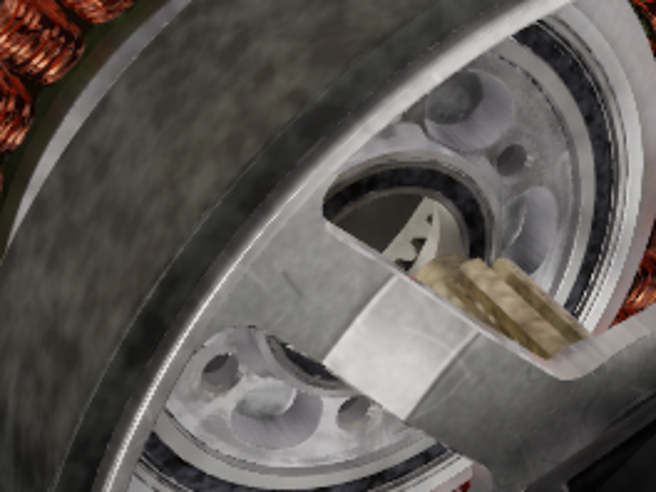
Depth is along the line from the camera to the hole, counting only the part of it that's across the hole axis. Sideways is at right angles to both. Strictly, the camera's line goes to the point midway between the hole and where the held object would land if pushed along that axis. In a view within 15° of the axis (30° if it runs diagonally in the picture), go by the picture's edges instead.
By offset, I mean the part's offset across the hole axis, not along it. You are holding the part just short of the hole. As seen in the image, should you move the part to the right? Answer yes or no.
No
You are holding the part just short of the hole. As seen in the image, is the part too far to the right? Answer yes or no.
Yes
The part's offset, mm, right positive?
2.9 mm
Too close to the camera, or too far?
Too far.
